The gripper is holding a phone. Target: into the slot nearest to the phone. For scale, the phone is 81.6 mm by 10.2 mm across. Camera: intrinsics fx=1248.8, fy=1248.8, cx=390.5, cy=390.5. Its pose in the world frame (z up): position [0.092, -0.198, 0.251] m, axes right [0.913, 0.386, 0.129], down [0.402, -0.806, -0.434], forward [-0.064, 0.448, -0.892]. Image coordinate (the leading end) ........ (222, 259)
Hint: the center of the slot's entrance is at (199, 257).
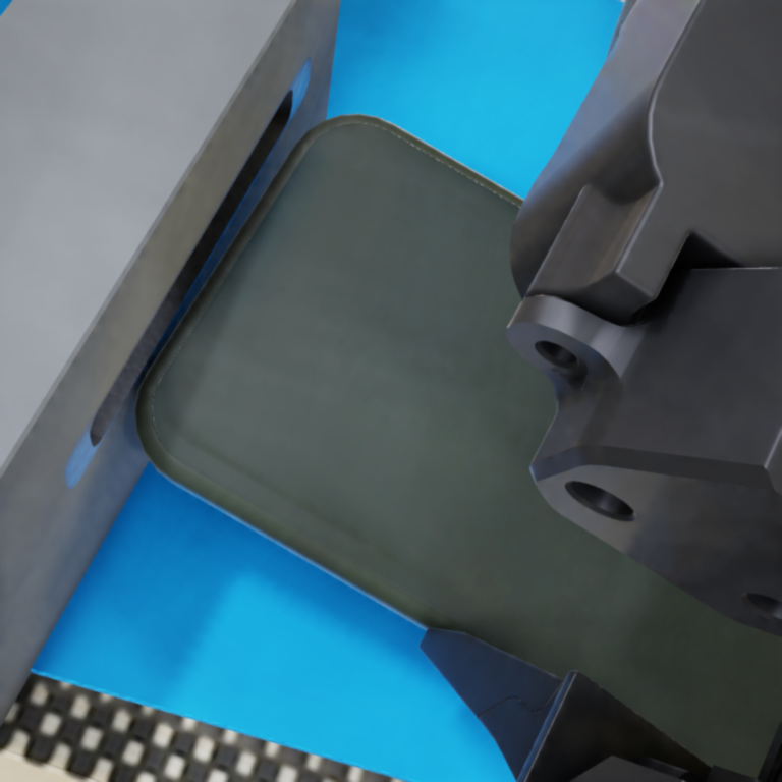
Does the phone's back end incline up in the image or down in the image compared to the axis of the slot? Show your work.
Leading end at (222, 259)
50 mm back along its center line: (451, 393)
If it were straight, that would be at (465, 366)
The difference has a component of 30.5 px down in the image
At about 5.34 px/mm, that's 30.5 / 5.34 = 5.7 mm
Its back end leans asin(5.7 / 50) = 7° that way, so its leading end points up in the image
Final answer: Down

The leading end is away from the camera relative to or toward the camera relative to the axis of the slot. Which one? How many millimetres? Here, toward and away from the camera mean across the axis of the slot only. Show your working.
Leading end at (222, 259), slot at (199, 257)
Gap along the axis ≈ 3.6 mm
Pushed straight in, it lands at (205, 252)
Its miss has a component of 3.5 px away from the camera
Scale that way ≈ 1.31 px/mm
Offset = 3.5 / 1.31 = 2.7 mm
Final answer: Away, 2.7 mm

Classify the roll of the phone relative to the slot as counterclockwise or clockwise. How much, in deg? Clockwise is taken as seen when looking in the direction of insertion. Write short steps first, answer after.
Across its leading end, its midline runs from (129, 403) to (309, 126)
Matched to the slot, that would run from (128, 394) to (306, 139)
So it's rolled about 10° counterclockwise
Final answer: Counterclockwise, 10 degrees

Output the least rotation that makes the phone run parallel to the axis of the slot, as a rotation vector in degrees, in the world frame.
[0, -6, 4]

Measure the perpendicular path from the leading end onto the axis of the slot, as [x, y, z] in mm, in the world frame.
[0.0, -2.4, 1.7]

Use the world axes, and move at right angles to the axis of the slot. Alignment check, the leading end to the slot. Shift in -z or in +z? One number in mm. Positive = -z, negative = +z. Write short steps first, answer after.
Move down in the image ≈ 1.3 mm, along [0.00, -0.87, -0.48]
Move away from the camera ≈ -2.7 mm, along [0.00, 0.48, -0.87]
z: 1.3 × -0.48 + -2.7 × -0.87 = 1.7 mm
Final answer: -1.7

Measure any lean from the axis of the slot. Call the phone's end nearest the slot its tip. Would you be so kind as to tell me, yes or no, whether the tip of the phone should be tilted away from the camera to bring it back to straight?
Yes

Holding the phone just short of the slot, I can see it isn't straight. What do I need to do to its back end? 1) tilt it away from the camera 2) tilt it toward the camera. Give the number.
2

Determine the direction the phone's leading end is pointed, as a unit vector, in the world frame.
[-0.99, 0.07, 0.10]
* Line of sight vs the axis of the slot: 76 degrees
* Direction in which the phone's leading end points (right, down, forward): [-0.86, -0.50, 0.00]
